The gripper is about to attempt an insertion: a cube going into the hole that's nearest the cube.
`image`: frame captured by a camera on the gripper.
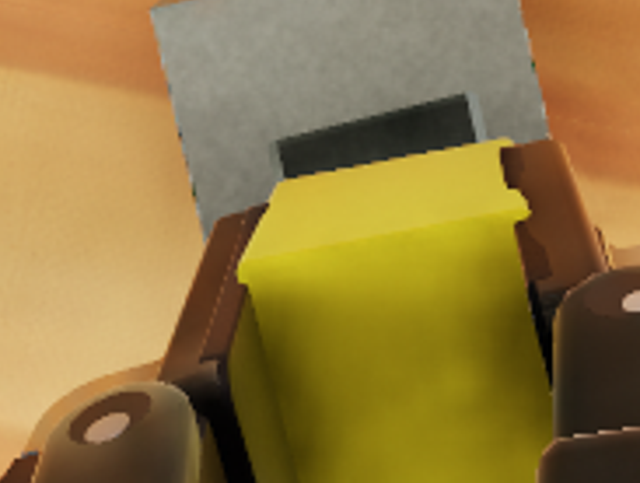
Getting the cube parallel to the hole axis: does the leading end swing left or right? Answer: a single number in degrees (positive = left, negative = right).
6
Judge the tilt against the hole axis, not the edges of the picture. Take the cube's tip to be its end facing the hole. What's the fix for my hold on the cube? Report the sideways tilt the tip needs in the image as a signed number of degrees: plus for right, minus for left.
-6°
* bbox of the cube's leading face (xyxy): [274, 134, 559, 415]
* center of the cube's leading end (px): [416, 275]
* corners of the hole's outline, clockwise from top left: [266, 142], [476, 89], [523, 296], [315, 351]
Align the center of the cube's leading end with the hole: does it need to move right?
no
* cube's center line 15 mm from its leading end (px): [414, 326]
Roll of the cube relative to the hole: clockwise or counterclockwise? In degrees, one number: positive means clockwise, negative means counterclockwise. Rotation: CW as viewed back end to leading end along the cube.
2
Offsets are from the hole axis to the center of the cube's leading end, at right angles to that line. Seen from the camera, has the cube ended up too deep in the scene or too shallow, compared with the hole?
Too shallow
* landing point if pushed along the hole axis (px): [400, 213]
